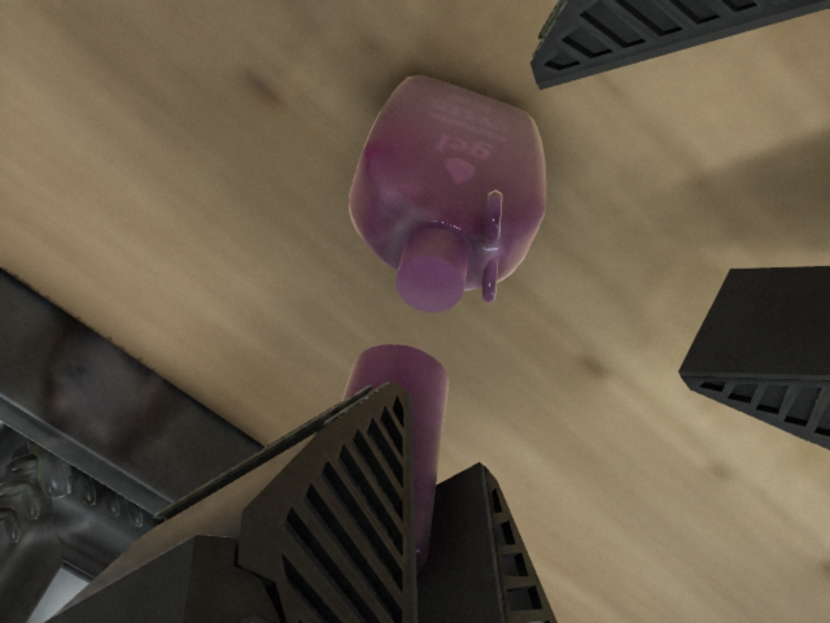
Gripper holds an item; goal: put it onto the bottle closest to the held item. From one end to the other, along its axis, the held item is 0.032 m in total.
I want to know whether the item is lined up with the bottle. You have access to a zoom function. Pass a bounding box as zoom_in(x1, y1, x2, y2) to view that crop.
zoom_in(230, 240, 500, 510)
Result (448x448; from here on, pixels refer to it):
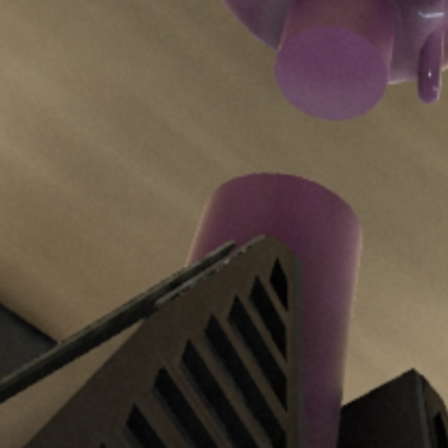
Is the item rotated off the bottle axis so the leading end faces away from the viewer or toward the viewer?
toward
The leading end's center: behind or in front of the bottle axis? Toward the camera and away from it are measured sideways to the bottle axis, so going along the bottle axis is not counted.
behind
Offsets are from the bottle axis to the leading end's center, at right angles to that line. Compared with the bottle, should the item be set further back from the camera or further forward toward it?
Further forward
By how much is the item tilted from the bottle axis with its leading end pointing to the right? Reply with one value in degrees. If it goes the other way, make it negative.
+1
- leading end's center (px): [283, 222]
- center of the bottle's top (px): [330, 74]
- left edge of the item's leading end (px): [204, 205]
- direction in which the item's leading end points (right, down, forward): [0.16, -0.71, 0.68]
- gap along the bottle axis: 16.1 mm
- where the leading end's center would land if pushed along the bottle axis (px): [306, 119]
